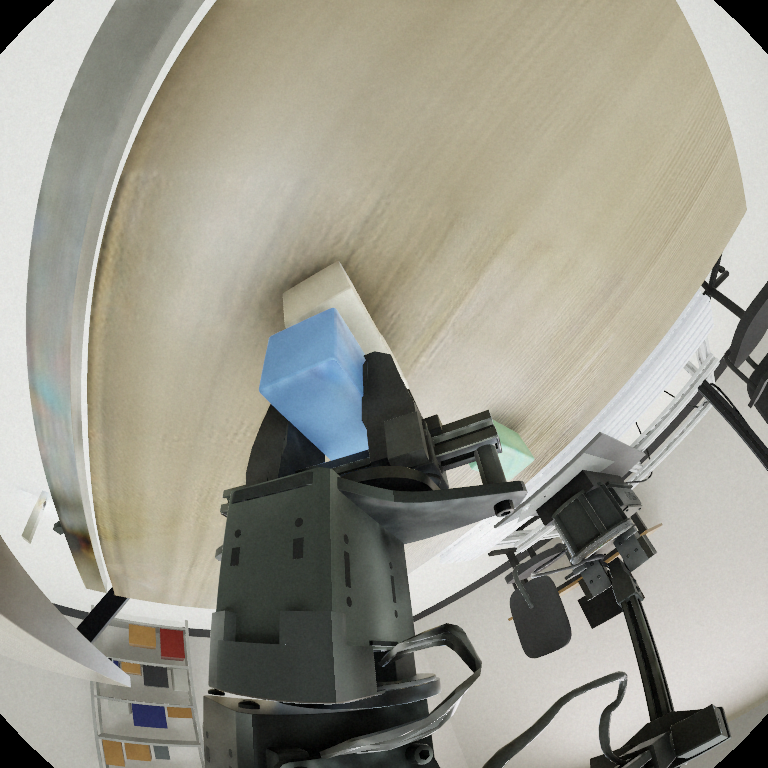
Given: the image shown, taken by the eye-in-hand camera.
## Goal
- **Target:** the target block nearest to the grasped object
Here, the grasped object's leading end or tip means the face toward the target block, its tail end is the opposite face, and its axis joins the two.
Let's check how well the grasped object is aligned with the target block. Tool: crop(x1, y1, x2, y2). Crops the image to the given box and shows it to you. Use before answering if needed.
crop(240, 200, 540, 500)
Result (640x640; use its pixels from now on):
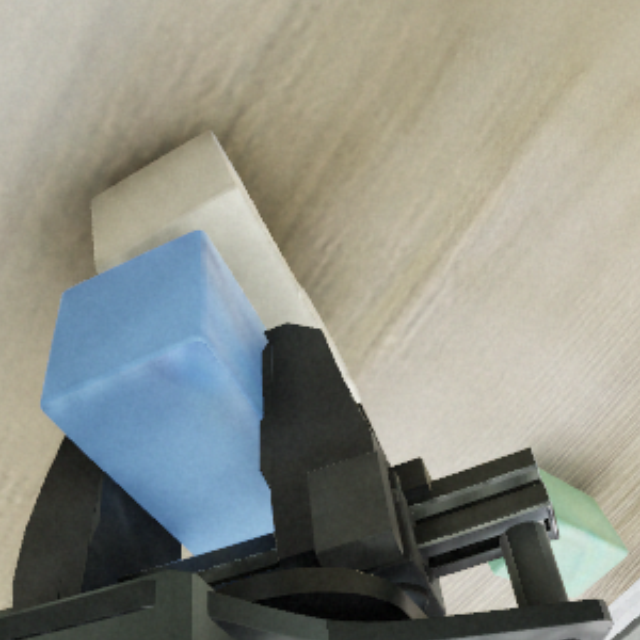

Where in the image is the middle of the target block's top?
(244, 344)

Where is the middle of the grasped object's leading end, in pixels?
(210, 370)

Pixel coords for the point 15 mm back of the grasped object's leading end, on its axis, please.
(212, 429)

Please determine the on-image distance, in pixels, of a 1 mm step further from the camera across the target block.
4.0

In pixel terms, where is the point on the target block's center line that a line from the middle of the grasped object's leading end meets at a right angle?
(248, 357)

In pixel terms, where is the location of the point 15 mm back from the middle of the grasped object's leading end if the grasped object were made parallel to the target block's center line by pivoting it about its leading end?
(225, 422)

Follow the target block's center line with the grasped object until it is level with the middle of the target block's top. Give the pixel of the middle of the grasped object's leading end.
(207, 356)

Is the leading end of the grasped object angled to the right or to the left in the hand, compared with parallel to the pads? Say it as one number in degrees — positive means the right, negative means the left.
0

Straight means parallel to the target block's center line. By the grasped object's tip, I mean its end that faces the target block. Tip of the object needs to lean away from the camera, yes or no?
Yes

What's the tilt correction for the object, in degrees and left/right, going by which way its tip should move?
10° left

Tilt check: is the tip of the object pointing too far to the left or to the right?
right

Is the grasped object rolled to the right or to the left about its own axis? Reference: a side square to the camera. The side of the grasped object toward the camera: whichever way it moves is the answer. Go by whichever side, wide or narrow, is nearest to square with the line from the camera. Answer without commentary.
left
